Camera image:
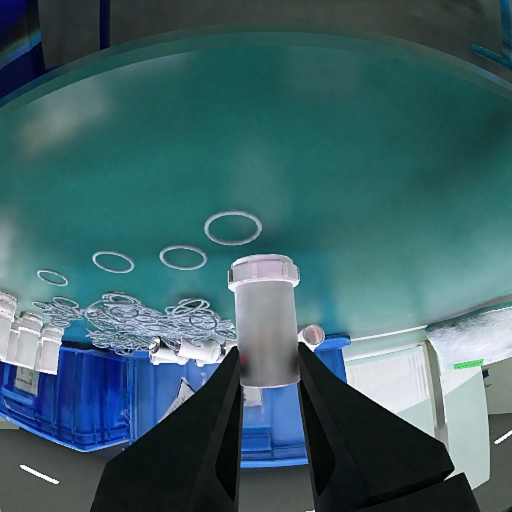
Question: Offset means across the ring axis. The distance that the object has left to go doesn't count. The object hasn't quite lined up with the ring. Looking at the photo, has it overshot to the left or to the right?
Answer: It has overshot to the right.
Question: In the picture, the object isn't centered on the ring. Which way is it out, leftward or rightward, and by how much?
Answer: Rightward, 11.5 mm
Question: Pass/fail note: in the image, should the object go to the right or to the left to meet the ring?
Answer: To the left
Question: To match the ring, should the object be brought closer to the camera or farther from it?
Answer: Closer
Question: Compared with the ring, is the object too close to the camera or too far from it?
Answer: Too far
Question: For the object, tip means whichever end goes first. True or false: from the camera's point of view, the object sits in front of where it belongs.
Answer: False
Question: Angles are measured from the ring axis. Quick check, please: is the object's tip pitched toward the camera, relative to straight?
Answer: Yes
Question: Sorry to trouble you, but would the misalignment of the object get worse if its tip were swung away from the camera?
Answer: No
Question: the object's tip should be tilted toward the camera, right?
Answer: no
